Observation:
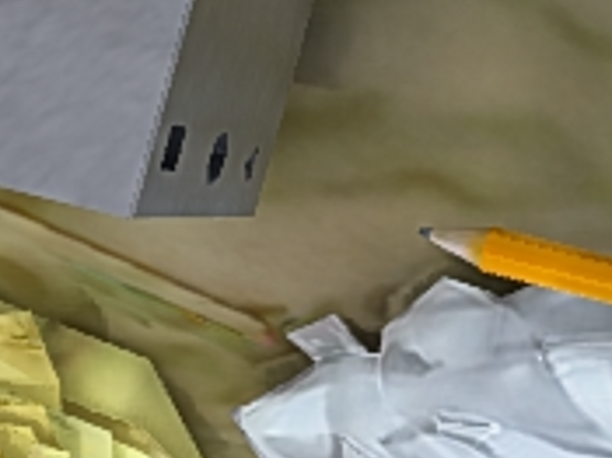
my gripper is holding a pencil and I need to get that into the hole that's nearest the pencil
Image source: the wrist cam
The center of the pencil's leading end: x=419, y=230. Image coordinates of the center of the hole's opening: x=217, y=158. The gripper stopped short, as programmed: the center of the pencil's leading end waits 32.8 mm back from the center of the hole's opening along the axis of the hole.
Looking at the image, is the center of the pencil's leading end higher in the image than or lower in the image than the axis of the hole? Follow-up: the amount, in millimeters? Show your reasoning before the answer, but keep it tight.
Leading end at x=419, y=230, hole at x=217, y=158
Gap along the axis ≈ 32.8 mm
Pushed straight in, it lands at x=212, y=175
Its miss has a component of 18.4 px toward the bottom of the picture
Scale that way ≈ 6.3 px/mm
Offset = 18.4 / 6.3 = 2.9 mm
Answer: 2.9 mm lower
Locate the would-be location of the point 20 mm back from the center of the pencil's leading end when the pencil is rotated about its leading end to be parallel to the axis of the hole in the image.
x=536, y=261
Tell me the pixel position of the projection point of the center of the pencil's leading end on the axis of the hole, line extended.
x=424, y=214
